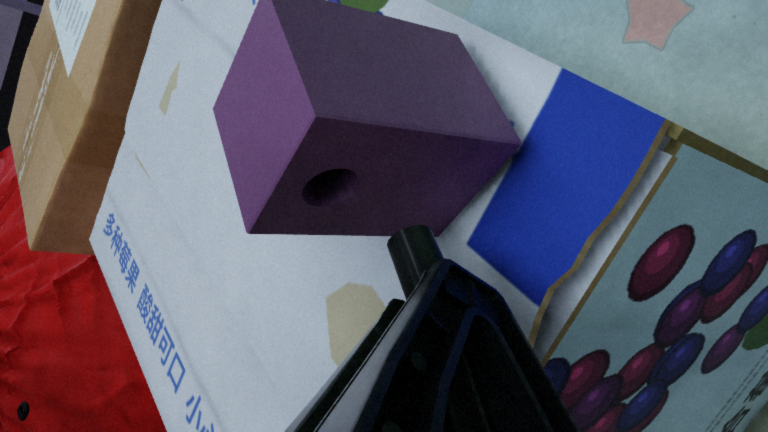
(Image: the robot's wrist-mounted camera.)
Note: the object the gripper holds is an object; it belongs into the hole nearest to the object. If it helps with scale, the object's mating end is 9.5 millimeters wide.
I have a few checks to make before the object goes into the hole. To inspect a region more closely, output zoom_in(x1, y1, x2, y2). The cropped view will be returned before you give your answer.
zoom_in(260, 50, 570, 360)
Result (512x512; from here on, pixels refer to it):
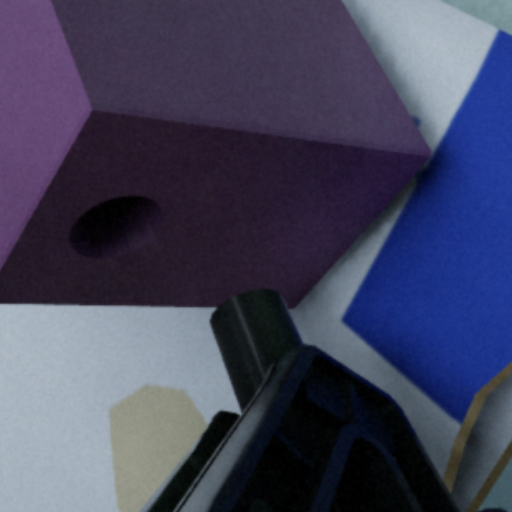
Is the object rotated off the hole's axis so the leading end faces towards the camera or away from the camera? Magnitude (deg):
0 degrees
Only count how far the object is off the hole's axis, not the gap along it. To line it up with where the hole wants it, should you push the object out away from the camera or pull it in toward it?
Pull in
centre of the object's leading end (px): (246, 311)
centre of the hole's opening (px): (117, 228)
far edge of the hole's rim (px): (128, 253)
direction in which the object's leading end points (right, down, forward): [-0.31, -0.80, 0.51]
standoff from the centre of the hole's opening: 10.3 mm
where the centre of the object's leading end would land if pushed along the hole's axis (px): (216, 242)
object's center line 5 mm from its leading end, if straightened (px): (261, 346)
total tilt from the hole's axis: 1 degree
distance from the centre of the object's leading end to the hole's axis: 14.7 mm
